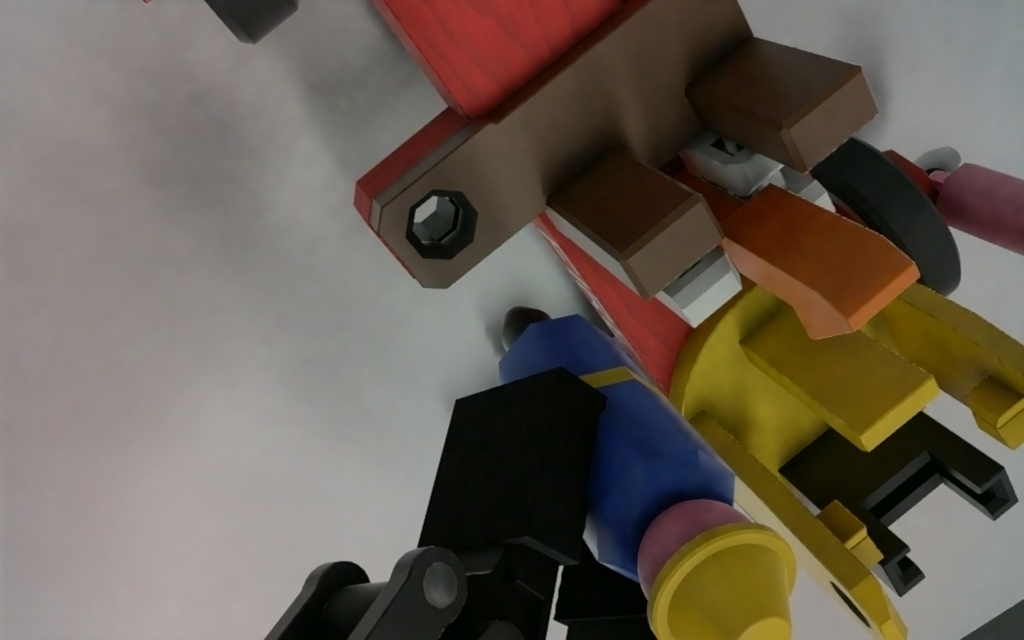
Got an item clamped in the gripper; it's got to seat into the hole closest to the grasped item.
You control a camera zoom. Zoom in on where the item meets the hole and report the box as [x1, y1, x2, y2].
[310, 120, 610, 420]
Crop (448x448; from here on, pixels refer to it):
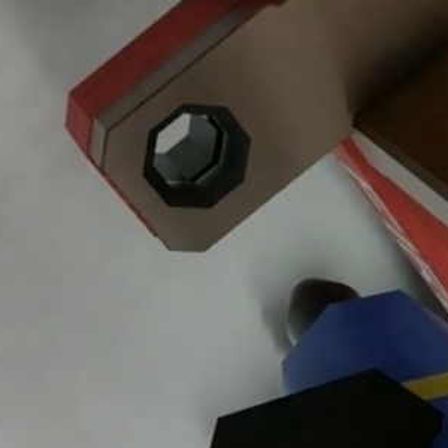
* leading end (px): (309, 297)
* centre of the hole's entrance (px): (196, 157)
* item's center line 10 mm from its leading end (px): (344, 343)
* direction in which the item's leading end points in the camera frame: [-0.32, -0.43, 0.85]
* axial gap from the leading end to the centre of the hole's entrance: 23.6 mm
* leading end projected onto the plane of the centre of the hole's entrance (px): (236, 213)
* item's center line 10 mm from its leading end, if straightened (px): (347, 340)

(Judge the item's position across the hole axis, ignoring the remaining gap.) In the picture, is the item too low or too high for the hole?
It's too low in the picture.

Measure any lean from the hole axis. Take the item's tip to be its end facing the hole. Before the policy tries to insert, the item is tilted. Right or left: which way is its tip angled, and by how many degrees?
Right, 2 degrees

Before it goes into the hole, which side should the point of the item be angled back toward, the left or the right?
It should be angled back toward the left.

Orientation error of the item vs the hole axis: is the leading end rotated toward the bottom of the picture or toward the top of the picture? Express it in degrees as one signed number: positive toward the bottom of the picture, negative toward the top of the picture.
-2

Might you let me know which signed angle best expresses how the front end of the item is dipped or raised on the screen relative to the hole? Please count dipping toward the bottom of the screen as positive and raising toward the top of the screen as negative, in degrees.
-2°
